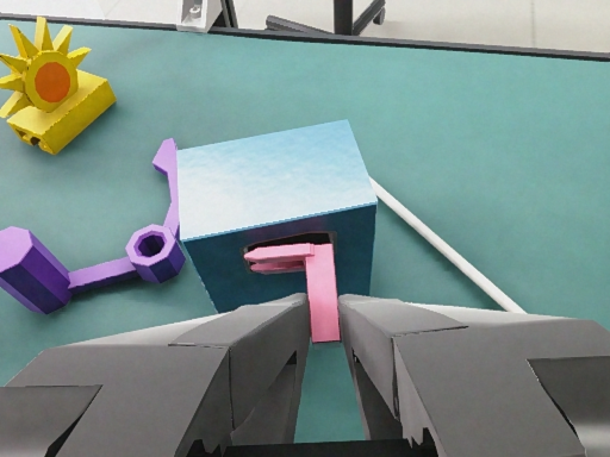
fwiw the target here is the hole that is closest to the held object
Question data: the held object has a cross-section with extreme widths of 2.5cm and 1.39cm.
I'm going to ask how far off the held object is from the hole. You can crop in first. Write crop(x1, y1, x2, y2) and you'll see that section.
crop(190, 160, 380, 350)
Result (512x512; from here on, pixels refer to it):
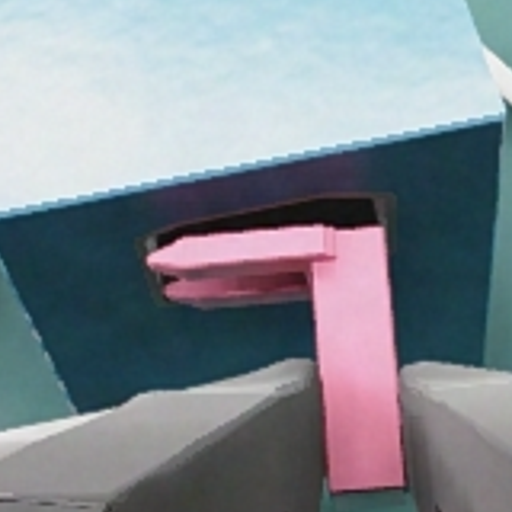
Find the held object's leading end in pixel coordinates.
(270, 253)
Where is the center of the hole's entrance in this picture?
(271, 249)
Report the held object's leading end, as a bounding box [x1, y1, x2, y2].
[147, 225, 384, 281]
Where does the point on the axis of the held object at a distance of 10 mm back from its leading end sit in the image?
(275, 341)
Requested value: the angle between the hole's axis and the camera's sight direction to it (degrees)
56°
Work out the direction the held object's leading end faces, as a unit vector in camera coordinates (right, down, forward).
[-0.06, -0.91, 0.41]
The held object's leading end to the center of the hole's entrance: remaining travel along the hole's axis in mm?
4.1 mm
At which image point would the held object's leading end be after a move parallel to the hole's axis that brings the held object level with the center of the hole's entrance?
(264, 223)
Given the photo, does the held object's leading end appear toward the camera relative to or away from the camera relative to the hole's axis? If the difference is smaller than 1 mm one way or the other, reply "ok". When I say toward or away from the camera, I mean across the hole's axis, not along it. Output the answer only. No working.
Toward
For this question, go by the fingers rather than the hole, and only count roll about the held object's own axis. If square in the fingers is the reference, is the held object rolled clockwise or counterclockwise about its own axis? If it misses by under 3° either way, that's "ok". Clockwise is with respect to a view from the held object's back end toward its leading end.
ok
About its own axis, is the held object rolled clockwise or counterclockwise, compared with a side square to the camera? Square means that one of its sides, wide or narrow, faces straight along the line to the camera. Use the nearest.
Counterclockwise
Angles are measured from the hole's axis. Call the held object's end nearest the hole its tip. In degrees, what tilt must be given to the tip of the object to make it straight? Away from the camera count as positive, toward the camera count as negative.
+12°
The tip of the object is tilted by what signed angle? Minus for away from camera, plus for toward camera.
+12°
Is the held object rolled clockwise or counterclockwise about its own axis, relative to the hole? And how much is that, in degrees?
Counterclockwise, 2°
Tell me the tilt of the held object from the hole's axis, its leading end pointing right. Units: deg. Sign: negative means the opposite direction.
8
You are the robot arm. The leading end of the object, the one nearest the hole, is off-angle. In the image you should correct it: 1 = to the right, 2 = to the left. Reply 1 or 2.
2
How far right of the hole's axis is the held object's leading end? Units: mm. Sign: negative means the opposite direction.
-0.2
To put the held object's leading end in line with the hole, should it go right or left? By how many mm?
Right, 0.2 mm
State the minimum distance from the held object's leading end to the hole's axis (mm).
5.3 mm
